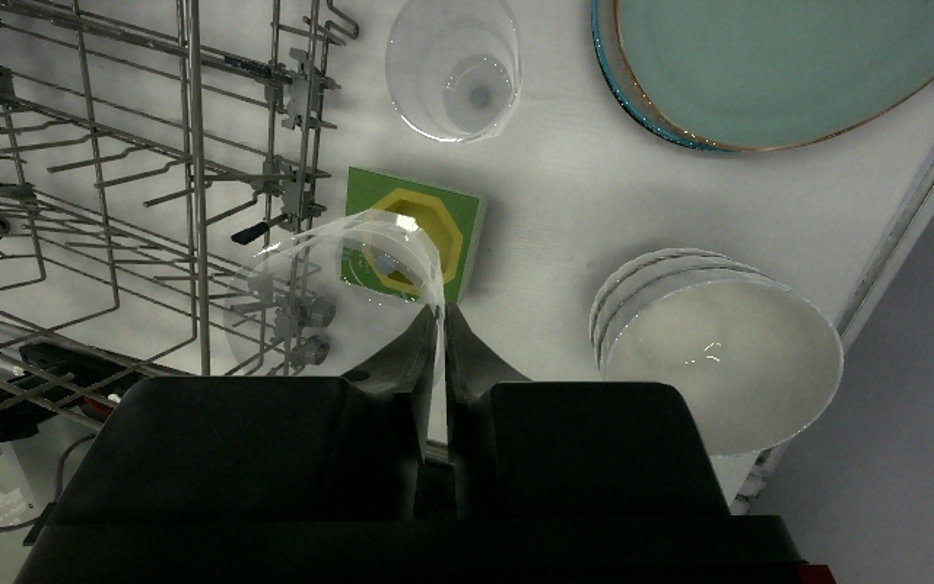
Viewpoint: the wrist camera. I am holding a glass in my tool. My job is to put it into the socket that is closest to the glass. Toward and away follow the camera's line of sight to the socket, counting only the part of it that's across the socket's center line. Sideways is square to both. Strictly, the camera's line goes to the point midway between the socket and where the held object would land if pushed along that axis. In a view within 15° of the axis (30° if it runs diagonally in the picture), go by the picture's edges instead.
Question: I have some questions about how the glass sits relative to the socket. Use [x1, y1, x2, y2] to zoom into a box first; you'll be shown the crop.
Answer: [200, 90, 580, 470]
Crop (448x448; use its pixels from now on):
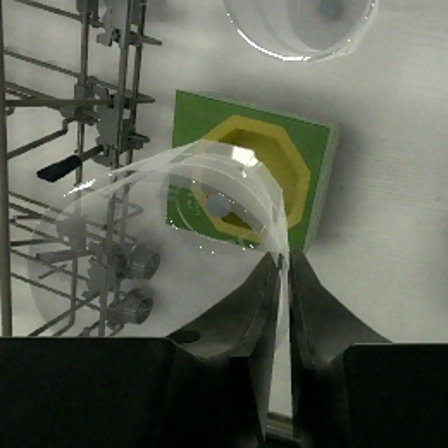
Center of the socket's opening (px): (248, 182)
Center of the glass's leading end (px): (220, 201)
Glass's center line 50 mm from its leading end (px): (195, 243)
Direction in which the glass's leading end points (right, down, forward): [-0.01, -0.43, 0.90]
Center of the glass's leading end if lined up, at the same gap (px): (198, 207)
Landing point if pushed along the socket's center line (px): (266, 177)
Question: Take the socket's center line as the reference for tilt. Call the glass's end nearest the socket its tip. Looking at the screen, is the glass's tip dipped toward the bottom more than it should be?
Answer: No
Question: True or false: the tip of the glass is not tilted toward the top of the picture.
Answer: False
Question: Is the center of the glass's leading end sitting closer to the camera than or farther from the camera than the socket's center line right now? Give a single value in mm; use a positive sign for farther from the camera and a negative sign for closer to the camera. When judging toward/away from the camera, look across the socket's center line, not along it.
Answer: -13.6
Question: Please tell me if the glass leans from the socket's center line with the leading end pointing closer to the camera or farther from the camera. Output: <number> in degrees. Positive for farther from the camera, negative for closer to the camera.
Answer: 9
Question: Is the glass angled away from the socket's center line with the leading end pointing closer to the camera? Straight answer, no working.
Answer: No
